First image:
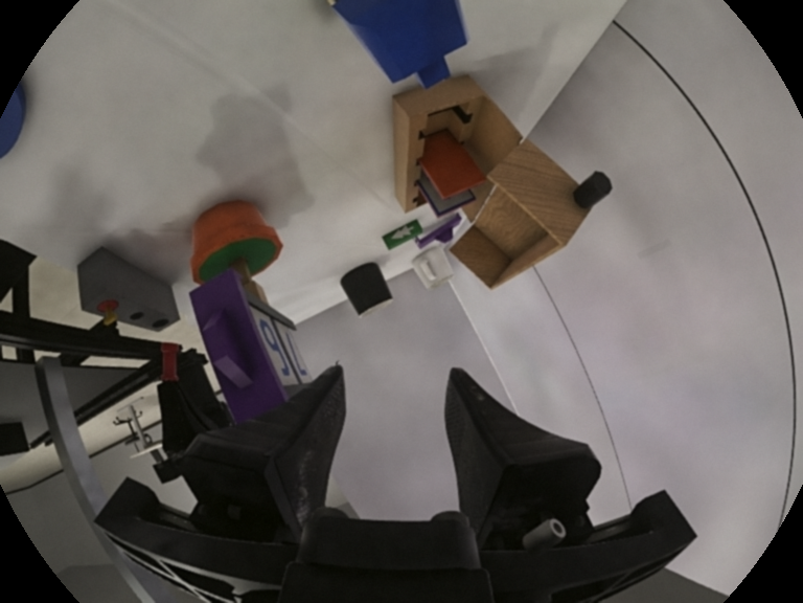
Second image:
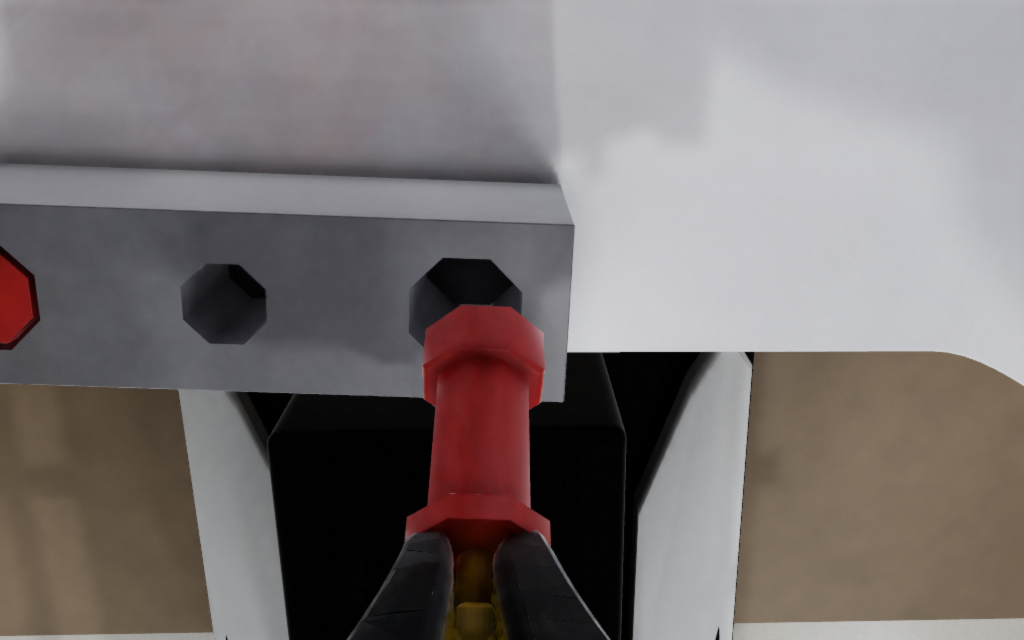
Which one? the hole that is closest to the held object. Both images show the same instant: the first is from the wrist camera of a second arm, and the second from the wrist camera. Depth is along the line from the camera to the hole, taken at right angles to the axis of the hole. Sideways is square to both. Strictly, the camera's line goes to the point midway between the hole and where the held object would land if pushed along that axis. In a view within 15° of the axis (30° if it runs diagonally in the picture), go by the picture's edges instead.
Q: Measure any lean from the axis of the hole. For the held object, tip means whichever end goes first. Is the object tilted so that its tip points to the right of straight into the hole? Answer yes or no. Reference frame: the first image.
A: yes
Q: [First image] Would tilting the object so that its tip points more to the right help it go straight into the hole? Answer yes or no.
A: no
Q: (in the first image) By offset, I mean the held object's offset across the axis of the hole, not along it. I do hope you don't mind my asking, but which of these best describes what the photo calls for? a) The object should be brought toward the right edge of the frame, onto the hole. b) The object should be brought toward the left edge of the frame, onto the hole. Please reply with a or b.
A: b
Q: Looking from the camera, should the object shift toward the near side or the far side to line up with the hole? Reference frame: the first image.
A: Near side
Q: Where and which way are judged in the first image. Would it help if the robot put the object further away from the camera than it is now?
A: No
